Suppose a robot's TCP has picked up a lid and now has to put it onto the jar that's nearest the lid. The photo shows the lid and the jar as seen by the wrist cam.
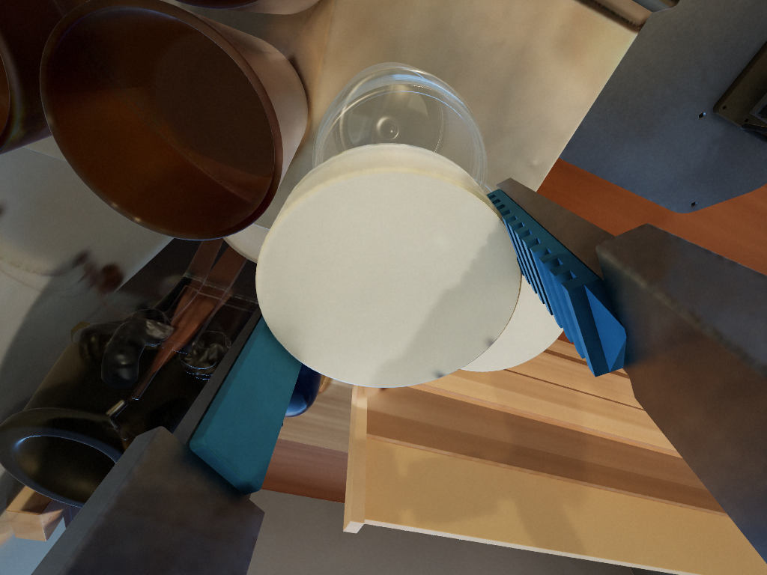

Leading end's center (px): (386, 257)
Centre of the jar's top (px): (400, 182)
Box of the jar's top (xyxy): [313, 83, 487, 258]
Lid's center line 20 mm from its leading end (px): (389, 300)
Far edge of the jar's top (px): (408, 258)
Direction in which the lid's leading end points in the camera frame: [-0.03, -0.56, 0.83]
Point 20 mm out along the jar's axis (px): (405, 205)
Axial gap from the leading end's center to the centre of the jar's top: 26.1 mm
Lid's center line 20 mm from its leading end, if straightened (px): (389, 299)
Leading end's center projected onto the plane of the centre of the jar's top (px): (384, 220)

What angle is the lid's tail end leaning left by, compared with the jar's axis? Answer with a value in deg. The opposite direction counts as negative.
0

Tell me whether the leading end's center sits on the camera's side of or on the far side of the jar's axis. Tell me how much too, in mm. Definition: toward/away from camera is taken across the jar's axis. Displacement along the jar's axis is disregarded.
Far side, 12.3 mm

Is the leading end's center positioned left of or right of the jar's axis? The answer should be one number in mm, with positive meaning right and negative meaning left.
-6.8

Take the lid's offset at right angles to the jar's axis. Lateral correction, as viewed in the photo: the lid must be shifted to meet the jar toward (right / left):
Right
